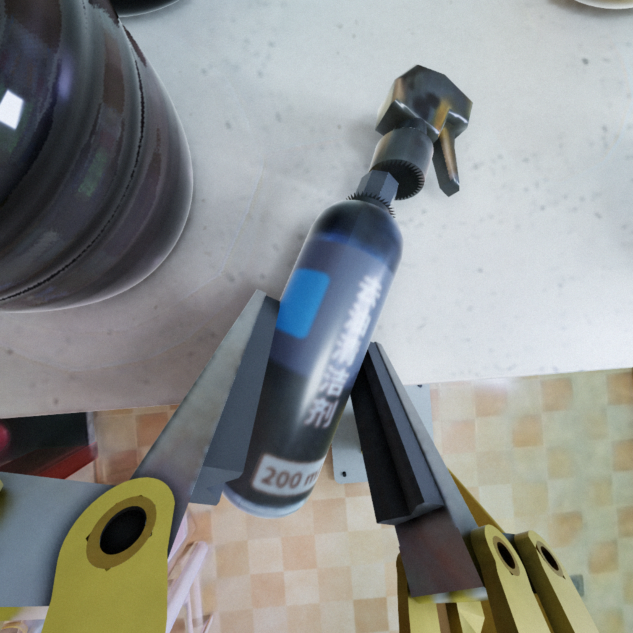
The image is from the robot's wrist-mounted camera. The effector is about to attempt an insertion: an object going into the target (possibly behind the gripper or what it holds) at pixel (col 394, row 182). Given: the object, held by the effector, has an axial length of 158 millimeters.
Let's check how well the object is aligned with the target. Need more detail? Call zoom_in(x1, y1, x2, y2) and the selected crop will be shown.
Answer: zoom_in(280, 120, 470, 310)
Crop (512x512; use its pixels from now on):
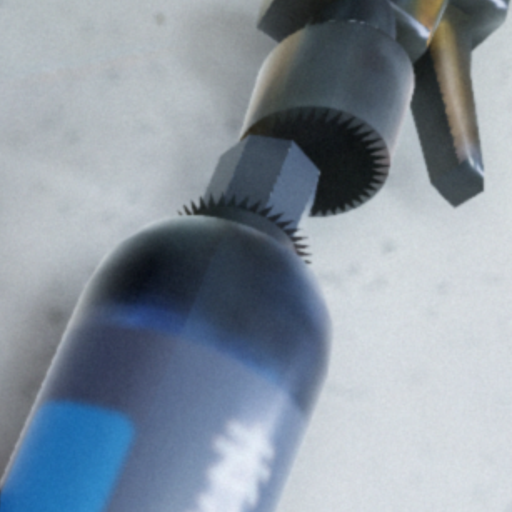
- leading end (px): [267, 179]
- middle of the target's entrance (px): [307, 169]
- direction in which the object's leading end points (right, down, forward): [0.38, -0.92, 0.07]
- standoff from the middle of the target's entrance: 3.2 mm
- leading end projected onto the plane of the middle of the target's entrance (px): [272, 163]
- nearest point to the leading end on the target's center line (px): [302, 185]
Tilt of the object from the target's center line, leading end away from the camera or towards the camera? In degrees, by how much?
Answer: 4° away
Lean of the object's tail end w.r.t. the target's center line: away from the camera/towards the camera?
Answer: towards
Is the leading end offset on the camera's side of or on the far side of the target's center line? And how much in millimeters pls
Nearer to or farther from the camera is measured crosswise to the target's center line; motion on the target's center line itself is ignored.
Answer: 0.2 mm to the far side
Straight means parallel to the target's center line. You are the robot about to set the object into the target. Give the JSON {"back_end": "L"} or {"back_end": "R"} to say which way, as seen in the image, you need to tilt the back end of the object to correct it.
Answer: {"back_end": "R"}
